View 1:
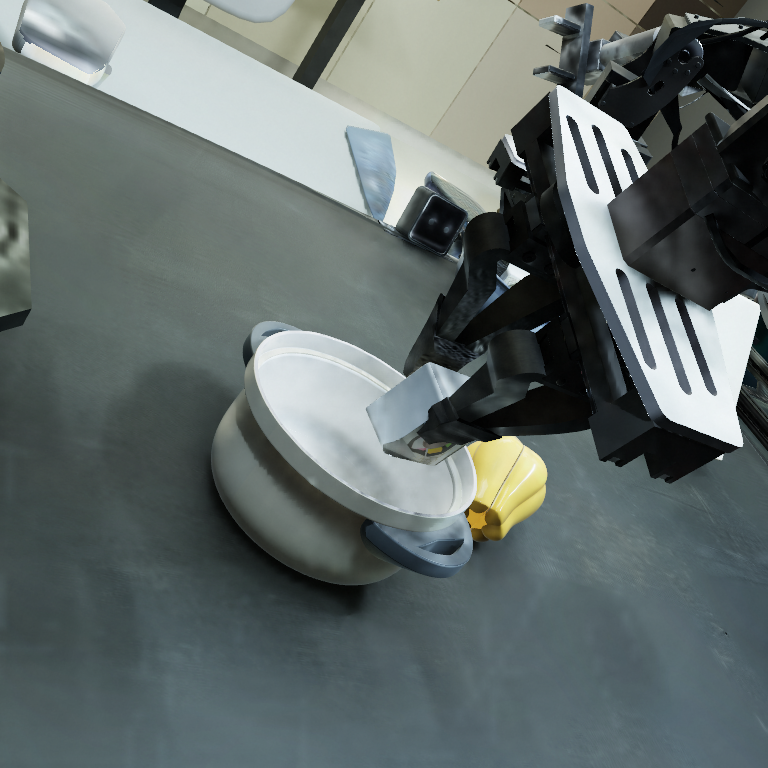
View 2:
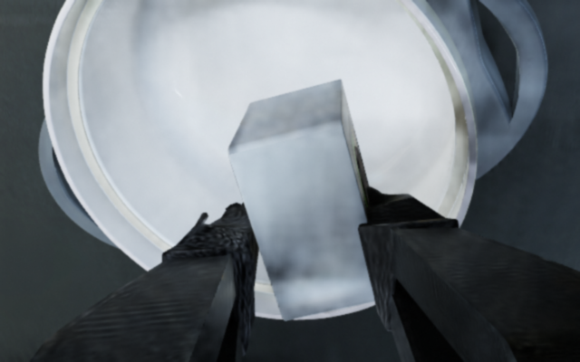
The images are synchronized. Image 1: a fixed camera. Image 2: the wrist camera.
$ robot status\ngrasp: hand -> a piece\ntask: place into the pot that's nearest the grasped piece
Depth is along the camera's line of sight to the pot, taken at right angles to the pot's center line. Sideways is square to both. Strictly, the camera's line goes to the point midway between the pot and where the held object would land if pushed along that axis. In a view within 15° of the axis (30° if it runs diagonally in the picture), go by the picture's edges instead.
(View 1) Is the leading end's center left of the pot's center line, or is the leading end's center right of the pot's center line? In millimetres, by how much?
15.6 mm right

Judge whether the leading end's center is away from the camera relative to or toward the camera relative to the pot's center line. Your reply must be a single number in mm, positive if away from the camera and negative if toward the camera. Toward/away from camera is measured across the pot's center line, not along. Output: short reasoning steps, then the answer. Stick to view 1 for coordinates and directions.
View 1: leading end at [399, 438], pot at [370, 418]
View 2: leading end at [317, 164], pot at [246, 153]
Let g be the gap along the axis, d the offset away from view 1's camera, and s the offset to the right in view 1
s ≈ 15.6 mm
In view 1 it looks 0.7 mm out along the axis: 0.89 g + 0.46 d - 0.01 s = 0.7
In view 2 it looks 16.0 mm across the axis (right is positive): -0.99 d + 0.12 s = 16.0
Solving: g = 8.3 mm, d = -14.3 mm
Answer: -14.3

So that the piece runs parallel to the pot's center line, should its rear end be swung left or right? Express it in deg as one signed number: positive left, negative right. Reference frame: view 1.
15

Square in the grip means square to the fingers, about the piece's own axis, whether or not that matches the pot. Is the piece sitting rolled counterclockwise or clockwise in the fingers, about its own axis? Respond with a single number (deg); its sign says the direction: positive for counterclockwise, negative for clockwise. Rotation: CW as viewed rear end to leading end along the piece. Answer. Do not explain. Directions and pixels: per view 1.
12

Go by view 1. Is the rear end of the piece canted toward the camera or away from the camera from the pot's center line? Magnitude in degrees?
1 deg toward
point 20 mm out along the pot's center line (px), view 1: [394, 386]
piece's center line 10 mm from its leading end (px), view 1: [416, 426]
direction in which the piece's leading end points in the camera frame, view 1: [-0.72, 0.53, 0.44]
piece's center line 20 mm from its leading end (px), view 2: [314, 196]
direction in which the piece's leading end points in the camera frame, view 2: [0.07, -0.37, 0.93]
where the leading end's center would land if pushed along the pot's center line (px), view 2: [323, 147]
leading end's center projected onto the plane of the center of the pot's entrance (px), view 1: [389, 452]

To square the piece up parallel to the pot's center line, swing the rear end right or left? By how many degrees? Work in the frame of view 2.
4 deg left

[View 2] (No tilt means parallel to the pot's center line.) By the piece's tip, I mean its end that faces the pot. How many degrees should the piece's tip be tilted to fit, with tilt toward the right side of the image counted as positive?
4°
